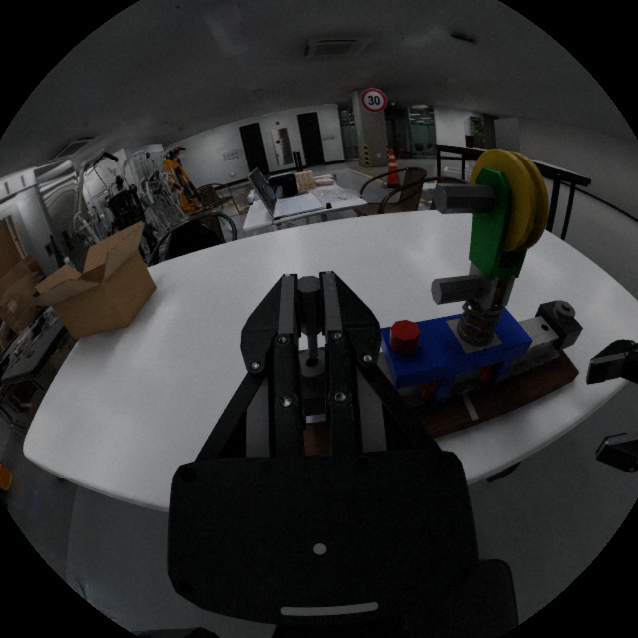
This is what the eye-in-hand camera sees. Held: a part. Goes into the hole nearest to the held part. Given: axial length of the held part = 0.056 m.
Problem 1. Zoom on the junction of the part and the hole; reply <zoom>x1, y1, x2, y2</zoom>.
<zoom>260, 300, 360, 400</zoom>
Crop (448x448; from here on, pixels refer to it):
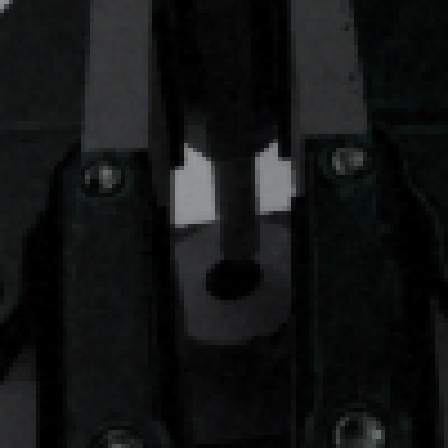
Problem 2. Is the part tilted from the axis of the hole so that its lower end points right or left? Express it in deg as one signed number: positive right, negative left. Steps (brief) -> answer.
Lower end at [239, 249]
30 mm back along its center line: [229, 97]
If it were straight, that would be at [200, 91]
The difference has a component of 26.2 px right
At about 7.96 px/mm, that's 26.2 / 7.96 = 3.3 mm
Its top leans asin(3.3 / 30) = 6° that way, so its lower end points left
Answer: -6
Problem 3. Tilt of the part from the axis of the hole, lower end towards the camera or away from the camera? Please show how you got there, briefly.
Lower end at [239, 249]
30 mm back along its center line: [229, 97]
If it were straight, that would be at [200, 91]
The difference has a component of 11.2 px towards the camera
At about 5.03 px/mm, that's 11.2 / 5.03 = 2.2 mm
Its top leans asin(2.2 / 30) = 4° that way, so its lower end points away from the camera
Answer: Away
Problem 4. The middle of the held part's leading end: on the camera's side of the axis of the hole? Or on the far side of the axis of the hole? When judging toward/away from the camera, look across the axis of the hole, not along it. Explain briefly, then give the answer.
Lower end at [239, 249], hole at [233, 278]
Gap along the axis ≈ 4.1 mm
Pushed straight in, it lands at [244, 268]
Its miss has a component of 7.4 px away from the camera
Scale that way ≈ 5.09 px/mm
Offset = 7.4 / 5.09 = 1.5 mm
Answer: Far side
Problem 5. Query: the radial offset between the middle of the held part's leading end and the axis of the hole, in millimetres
2.4 mm
